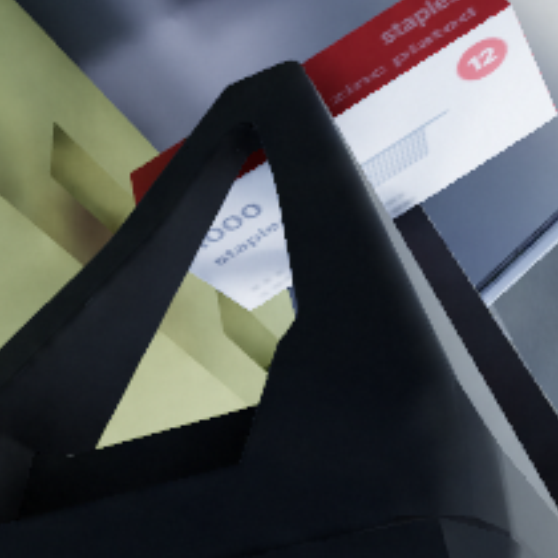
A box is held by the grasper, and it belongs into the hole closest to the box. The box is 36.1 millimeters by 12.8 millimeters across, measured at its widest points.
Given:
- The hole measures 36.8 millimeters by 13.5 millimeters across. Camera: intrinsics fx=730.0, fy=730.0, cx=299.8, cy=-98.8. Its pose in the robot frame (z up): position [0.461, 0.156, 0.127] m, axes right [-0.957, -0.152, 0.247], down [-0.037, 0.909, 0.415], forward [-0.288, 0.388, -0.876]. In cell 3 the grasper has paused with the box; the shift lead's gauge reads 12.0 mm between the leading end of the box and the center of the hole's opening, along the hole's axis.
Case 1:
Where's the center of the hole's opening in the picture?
(112, 204)
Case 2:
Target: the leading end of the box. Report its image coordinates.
(192, 245)
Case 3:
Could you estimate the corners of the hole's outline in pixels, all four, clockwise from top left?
(53, 120), (163, 227), (169, 284), (49, 175)
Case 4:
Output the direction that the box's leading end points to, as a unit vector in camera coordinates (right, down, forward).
[-0.84, 0.54, 0.00]
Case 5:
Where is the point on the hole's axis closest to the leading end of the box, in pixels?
(167, 171)
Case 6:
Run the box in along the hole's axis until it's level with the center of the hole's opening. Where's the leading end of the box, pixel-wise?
(133, 281)
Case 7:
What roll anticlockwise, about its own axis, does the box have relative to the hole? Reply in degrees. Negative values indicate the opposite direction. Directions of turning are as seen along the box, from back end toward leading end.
+10.3
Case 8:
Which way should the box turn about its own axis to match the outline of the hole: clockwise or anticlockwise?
Clockwise
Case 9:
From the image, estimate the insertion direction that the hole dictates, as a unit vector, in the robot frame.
[0.80, 0.60, 0.00]
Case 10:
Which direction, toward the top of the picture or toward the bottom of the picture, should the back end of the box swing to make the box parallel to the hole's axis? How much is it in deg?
1.2° down
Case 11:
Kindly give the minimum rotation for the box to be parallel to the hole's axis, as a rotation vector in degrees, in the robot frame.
[0, 1, -1]
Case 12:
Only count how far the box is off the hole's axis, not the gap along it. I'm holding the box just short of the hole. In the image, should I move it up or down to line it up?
up
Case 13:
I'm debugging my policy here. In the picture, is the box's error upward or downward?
Downward
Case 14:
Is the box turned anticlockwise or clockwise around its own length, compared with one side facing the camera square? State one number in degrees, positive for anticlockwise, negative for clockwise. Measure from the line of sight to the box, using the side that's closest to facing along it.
-33.4
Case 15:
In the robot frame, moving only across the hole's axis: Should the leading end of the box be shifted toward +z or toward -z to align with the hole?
-z
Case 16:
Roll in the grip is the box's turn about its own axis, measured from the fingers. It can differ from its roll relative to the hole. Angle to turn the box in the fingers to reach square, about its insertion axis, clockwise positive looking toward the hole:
+15.2°
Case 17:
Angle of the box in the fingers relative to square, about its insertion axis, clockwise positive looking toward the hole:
-15.2°
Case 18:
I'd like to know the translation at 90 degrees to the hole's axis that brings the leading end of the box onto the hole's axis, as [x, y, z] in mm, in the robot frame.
[3.5, -4.6, -13.4]
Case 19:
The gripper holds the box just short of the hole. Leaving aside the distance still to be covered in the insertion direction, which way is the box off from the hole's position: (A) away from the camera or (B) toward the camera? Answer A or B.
B
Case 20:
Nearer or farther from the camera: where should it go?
farther
